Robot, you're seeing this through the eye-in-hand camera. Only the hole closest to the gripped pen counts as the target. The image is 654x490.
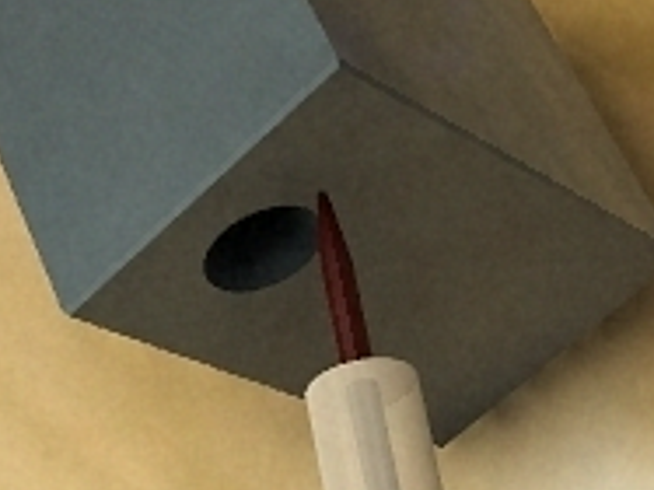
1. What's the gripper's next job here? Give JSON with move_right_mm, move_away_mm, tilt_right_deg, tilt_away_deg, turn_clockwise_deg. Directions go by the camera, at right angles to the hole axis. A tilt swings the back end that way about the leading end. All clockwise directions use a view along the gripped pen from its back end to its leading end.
{"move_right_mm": -5.7, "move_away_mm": 5.0, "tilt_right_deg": 13, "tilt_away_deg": -3, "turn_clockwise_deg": 0}
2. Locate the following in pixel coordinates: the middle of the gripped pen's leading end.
(321, 193)
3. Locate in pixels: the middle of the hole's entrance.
(264, 249)
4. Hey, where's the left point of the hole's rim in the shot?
(206, 278)
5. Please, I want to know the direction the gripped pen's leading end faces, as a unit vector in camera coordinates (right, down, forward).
[-0.19, -0.90, 0.39]
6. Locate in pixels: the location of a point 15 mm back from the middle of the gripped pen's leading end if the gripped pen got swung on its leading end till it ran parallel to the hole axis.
(401, 353)
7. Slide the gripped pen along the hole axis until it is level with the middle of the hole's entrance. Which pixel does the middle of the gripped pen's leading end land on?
(315, 180)
